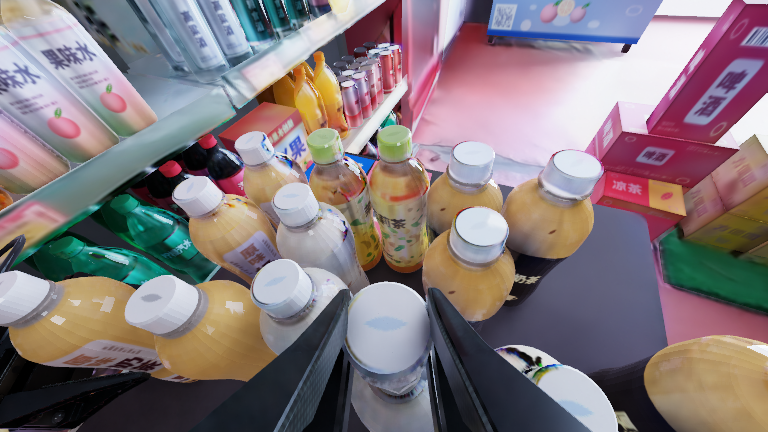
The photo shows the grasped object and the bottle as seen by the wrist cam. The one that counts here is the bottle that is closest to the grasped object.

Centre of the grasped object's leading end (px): (389, 339)
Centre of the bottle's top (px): (394, 358)
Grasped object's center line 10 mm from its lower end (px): (387, 331)
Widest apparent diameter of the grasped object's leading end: 89 px
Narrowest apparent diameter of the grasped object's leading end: 82 px
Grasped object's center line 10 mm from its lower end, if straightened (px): (387, 333)
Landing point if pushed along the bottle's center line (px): (393, 355)
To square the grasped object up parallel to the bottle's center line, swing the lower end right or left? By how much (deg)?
0.3° right
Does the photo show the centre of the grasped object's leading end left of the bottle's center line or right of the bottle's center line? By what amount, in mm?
0.6 mm left
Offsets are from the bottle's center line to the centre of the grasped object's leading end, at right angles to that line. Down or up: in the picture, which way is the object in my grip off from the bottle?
up
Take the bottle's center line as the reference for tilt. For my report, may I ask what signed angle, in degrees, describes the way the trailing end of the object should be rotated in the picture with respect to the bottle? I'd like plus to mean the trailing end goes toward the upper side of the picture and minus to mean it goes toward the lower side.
-2.8°
